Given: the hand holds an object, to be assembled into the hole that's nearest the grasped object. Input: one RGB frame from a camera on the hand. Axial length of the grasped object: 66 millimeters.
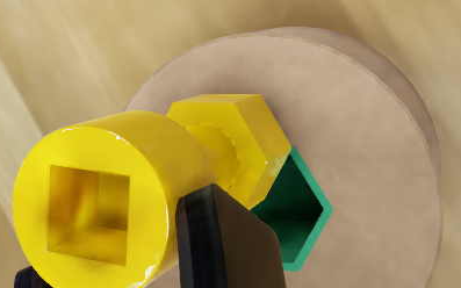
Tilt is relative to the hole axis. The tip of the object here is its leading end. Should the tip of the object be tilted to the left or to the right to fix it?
The tip should be tilted to the left.

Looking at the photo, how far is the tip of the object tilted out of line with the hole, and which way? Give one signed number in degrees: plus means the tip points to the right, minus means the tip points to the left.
6°

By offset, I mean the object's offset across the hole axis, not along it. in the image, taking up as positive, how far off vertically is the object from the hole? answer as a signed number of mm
+14.9 mm

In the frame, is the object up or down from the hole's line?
It's up from the line in the frame.

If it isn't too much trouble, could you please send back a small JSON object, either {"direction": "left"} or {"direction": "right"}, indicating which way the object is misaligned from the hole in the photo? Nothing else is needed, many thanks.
{"direction": "left"}

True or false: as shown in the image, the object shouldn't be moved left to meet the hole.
True

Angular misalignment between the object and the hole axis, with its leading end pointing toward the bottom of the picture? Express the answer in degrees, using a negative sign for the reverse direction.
0

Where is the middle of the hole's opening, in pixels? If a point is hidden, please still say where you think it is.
(260, 207)

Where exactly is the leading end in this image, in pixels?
(233, 146)

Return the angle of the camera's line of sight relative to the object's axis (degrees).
23

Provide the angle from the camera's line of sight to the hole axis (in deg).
19

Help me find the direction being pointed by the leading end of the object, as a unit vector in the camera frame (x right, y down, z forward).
[0.38, -0.07, 0.92]

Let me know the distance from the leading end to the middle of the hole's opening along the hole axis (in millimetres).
2.0

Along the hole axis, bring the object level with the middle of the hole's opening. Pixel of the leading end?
(235, 144)
